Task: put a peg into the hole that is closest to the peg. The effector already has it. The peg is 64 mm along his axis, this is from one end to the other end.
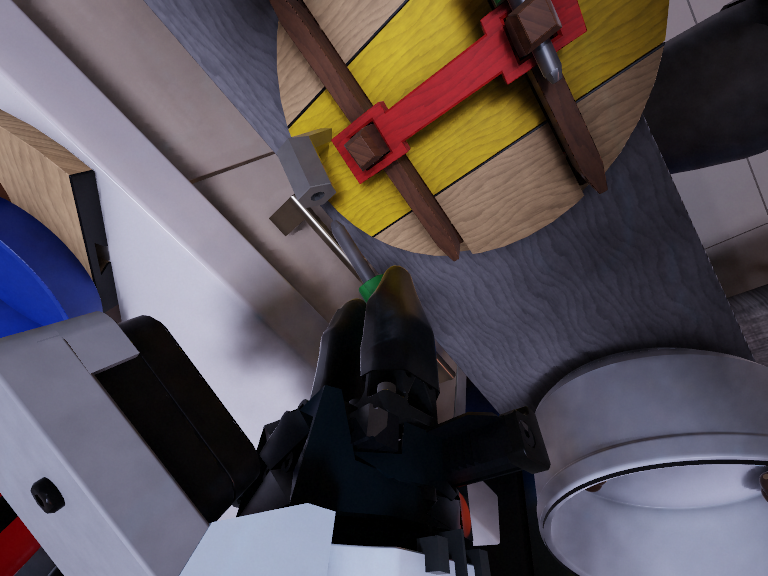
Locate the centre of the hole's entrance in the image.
(317, 196)

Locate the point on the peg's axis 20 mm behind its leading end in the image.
(352, 252)

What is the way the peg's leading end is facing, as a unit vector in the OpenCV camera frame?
[-0.53, -0.83, 0.18]

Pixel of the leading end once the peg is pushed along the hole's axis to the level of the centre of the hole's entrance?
(320, 195)
